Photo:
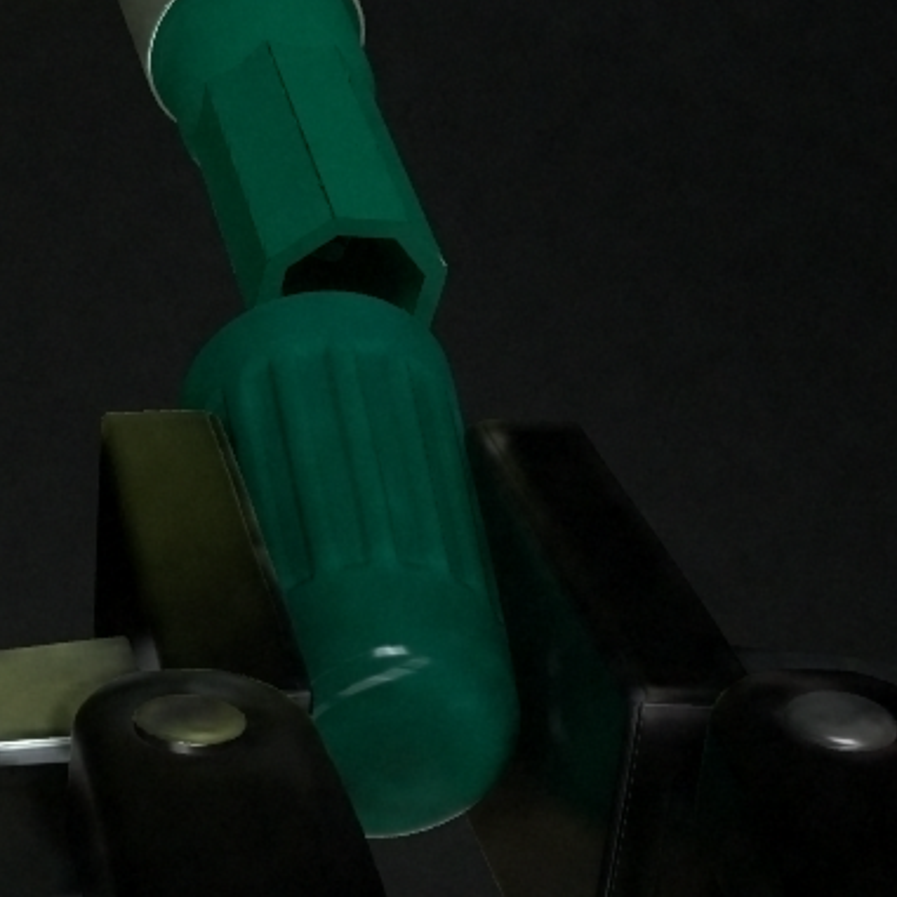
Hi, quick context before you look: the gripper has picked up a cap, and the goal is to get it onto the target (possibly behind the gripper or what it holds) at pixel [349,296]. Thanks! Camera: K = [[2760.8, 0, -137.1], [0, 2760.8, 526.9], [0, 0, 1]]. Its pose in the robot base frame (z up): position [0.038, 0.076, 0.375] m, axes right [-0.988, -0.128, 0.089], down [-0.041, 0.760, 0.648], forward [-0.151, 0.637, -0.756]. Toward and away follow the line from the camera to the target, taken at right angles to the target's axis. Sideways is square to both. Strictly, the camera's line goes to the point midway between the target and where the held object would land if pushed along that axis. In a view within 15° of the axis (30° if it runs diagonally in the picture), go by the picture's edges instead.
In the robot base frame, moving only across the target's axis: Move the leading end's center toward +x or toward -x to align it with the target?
-x
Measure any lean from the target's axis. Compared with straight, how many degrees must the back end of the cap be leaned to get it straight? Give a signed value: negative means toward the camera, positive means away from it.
+4°
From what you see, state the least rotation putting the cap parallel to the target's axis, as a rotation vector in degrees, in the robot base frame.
[-1, -6, 0]
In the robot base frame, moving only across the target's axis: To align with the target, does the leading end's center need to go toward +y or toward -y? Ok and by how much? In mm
-y, 1.7 mm
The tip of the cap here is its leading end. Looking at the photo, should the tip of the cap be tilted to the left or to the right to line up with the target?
To the left.
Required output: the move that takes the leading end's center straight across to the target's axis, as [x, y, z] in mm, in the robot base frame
[-4.2, -1.7, 0.0]
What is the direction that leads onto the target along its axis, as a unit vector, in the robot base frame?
[0.00, 0.00, -1.00]
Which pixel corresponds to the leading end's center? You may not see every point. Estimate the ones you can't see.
(312, 402)
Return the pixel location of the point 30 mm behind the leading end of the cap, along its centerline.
(379, 725)
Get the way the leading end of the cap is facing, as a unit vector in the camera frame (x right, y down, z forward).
[0.00, -0.62, 0.78]
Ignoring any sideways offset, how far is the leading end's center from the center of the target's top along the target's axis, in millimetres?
9.5 mm
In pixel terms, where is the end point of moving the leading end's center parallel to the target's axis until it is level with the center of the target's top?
(281, 314)
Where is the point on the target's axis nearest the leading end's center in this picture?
(383, 384)
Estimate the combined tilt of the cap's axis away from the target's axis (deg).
6°
